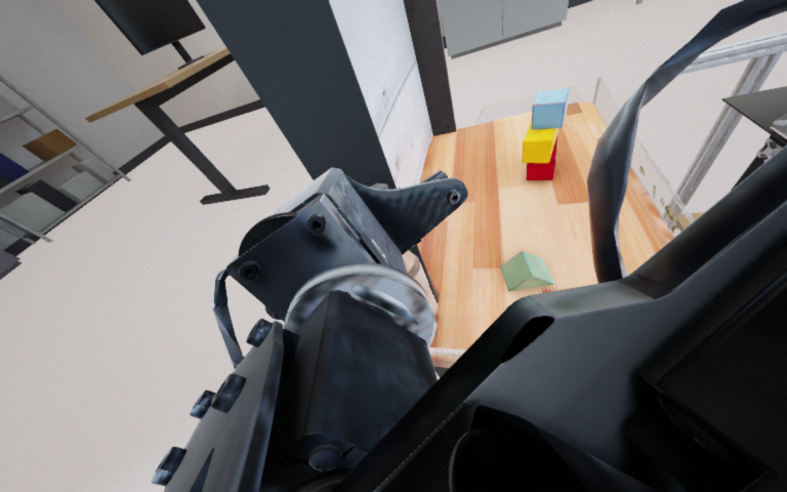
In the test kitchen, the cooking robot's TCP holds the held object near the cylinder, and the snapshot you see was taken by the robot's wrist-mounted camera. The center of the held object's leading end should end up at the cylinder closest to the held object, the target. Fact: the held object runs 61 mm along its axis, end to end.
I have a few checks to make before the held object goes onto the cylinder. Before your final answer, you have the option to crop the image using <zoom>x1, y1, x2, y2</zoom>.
<zoom>350, 230, 460, 340</zoom>
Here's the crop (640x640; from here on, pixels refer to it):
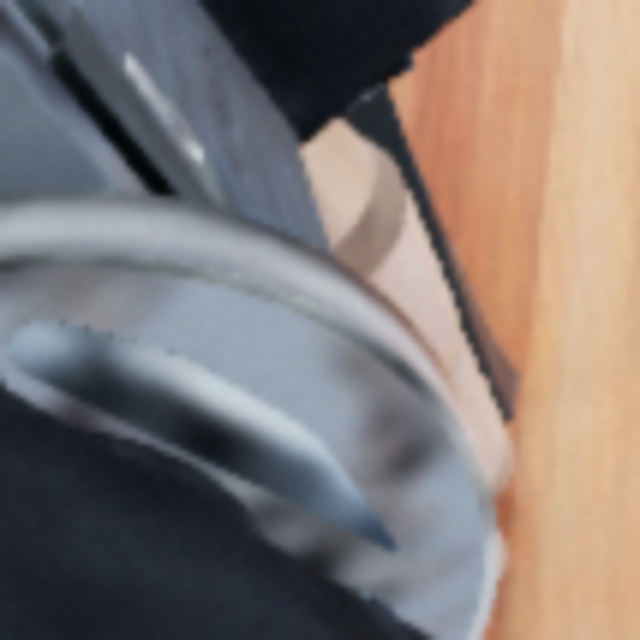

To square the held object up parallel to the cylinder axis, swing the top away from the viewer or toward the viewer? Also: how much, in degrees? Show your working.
Lower end at (288, 204)
10 mm back along its center line: (249, 153)
If it were straight, that would be at (264, 156)
The difference has a component of 10.1 px away from the viewer
At about 6.02 px/mm, that's 10.1 / 6.02 = 1.7 mm
Its top leans asin(1.7 / 10) = 10° that way, so its lower end points toward the viewer
=> Toward, 10°

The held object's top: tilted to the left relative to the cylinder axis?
Yes
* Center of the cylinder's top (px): (297, 218)
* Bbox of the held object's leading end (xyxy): [205, 131, 376, 282]
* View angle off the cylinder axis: 40°
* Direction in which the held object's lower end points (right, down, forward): [0.49, 0.66, 0.57]
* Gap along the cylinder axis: 3.4 mm
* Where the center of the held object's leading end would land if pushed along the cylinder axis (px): (296, 220)
